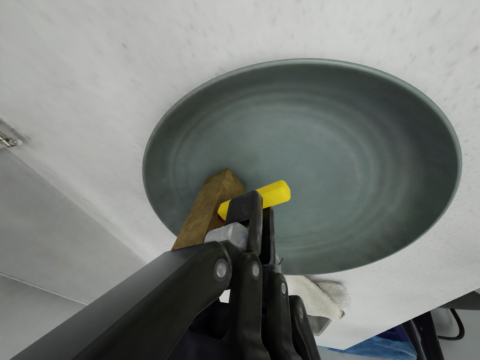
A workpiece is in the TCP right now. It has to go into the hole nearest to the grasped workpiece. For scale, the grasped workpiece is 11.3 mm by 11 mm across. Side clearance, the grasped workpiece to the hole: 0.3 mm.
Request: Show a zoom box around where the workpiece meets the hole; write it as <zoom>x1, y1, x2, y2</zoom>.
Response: <zoom>180, 170, 280, 270</zoom>
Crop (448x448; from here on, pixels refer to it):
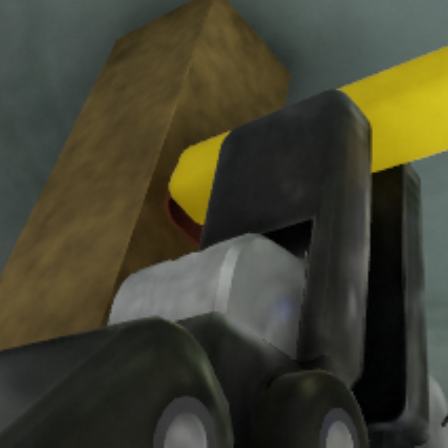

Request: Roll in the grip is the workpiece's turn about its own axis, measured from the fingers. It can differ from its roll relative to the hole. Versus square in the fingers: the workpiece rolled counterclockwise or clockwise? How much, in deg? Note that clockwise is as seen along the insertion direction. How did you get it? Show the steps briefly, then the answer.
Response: Across its leading end, its midline runs from (169, 169) to (206, 208)
Square in the fingers, that would run from (168, 172) to (207, 205)
So it's rolled about 8° clockwise
Answer: 8° clockwise

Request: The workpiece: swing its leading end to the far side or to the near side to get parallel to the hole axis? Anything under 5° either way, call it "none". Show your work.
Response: Leading end at (188, 189)
30 mm back along its center line: (339, 135)
If it were straight, that would be at (340, 134)
The difference has a component of 1.4 px to the near side
At about 2.88 px/mm, that's 1.4 / 2.88 = 0.5 mm
Its rear end leans asin(0.5 / 30) = 1° that way, so its leading end points to the far side
Answer: none

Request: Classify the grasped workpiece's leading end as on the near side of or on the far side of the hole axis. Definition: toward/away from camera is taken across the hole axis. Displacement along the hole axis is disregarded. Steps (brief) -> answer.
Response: Leading end at (188, 189), hole at (194, 204)
Gap along the axis ≈ 2.8 mm
Pushed straight in, it lands at (175, 193)
Its miss has a component of 14.8 px to the near side
Scale that way ≈ 3.68 px/mm
Offset = 14.8 / 3.68 = 4.0 mm
Answer: near side

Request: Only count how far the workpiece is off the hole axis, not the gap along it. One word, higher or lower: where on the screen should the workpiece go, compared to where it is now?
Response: lower

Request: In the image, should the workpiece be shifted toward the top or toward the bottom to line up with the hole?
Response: Toward the bottom
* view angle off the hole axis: 52°
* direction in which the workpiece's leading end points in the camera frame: [-0.80, 0.36, 0.48]
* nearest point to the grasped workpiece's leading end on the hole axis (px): (207, 200)
